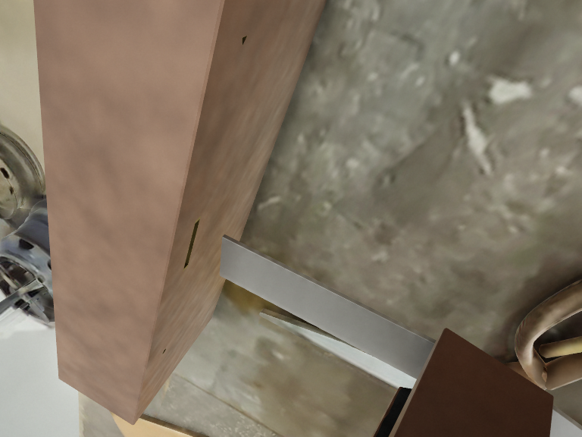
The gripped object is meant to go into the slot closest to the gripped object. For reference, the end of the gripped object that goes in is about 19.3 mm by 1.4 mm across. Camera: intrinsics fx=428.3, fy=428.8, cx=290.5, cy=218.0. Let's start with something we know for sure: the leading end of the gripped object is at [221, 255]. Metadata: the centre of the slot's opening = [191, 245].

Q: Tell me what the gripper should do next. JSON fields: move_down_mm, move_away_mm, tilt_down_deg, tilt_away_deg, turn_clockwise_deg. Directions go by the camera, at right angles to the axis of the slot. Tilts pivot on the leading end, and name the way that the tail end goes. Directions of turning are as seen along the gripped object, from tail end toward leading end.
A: {"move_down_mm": 1.8, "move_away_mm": -5.5, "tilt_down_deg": 2, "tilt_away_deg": 7, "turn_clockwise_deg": 6}

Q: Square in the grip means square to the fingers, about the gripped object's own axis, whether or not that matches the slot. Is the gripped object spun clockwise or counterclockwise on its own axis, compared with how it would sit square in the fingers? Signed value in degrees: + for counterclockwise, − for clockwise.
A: 5

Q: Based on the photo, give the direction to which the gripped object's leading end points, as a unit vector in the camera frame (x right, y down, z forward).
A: [-0.88, -0.43, 0.20]

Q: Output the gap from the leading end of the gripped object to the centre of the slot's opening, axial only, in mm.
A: 8.1 mm
